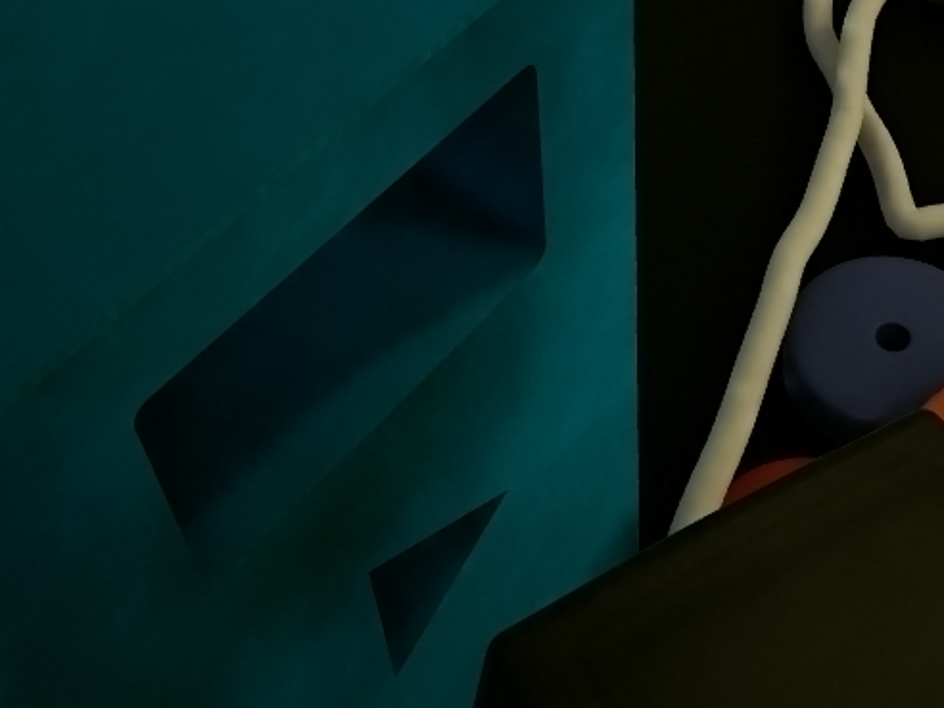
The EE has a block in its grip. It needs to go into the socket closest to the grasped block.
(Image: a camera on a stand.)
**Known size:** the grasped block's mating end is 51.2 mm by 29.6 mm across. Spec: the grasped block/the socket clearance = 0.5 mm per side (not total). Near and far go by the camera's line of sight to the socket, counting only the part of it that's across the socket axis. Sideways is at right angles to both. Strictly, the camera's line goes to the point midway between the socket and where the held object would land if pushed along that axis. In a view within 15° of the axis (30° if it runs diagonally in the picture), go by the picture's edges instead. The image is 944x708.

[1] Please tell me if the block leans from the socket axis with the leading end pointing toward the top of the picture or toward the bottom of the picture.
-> Up

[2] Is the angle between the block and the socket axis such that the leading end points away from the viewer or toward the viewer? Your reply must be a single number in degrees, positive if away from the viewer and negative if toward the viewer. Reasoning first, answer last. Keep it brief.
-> If it were straight, the block would be seen about 75° from end-on
It's seen about 69° from end-on
Its rear end leans 75 - 69 = 6° toward the viewer, so its leading end points away from the viewer
Final answer: 6

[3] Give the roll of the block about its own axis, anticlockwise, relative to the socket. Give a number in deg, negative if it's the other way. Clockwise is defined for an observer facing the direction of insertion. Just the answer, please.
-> -13

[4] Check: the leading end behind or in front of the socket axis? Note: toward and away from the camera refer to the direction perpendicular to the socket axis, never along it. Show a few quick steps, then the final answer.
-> Leading end at (688, 597), socket at (374, 321)
Gap along the axis ≈ 40.1 mm
Pushed straight in, it lands at (358, 382)
Its miss has a component of 21.9 px away from the viewer
Scale that way ≈ 4.91 px/mm
Offset = 21.9 / 4.91 = 4.5 mm
Final answer: Behind

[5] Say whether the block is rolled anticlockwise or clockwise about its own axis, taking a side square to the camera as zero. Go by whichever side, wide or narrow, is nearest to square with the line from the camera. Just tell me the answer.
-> Clockwise
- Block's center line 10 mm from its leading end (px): (756, 682)
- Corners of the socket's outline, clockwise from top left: (130, 414), (535, 57), (549, 253), (205, 596)
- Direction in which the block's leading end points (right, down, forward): [-0.61, -0.60, 0.51]
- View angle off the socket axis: 61 deg
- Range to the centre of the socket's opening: 16.4 cm
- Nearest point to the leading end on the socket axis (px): (711, 533)
